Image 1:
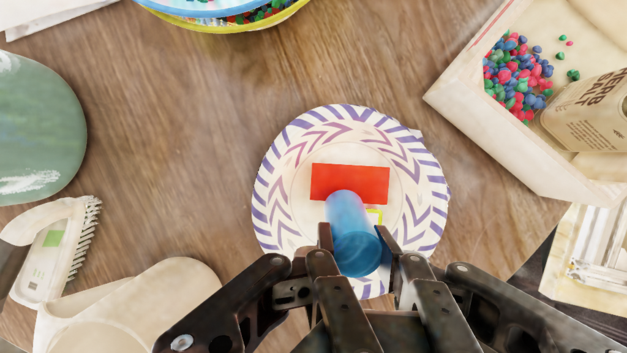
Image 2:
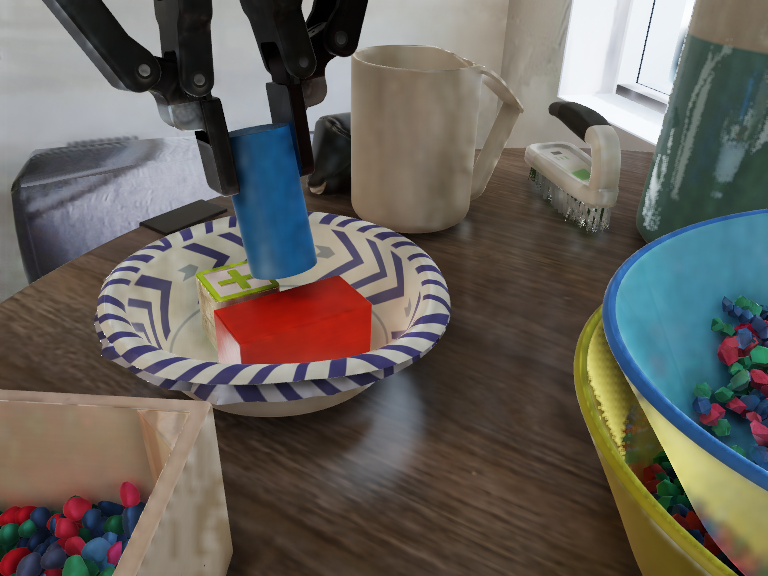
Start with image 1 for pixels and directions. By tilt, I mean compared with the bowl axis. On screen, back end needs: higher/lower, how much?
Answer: Higher, 14.0°
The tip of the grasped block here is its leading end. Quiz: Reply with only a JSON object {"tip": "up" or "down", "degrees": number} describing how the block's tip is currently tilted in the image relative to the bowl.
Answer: {"tip": "up", "degrees": 14.0}
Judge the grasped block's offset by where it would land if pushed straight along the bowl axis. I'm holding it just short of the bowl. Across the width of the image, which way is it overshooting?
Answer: To the left.
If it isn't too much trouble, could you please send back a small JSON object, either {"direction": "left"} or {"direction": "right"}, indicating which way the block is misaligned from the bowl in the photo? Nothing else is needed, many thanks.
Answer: {"direction": "left"}
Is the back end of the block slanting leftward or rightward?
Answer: It slants rightward.
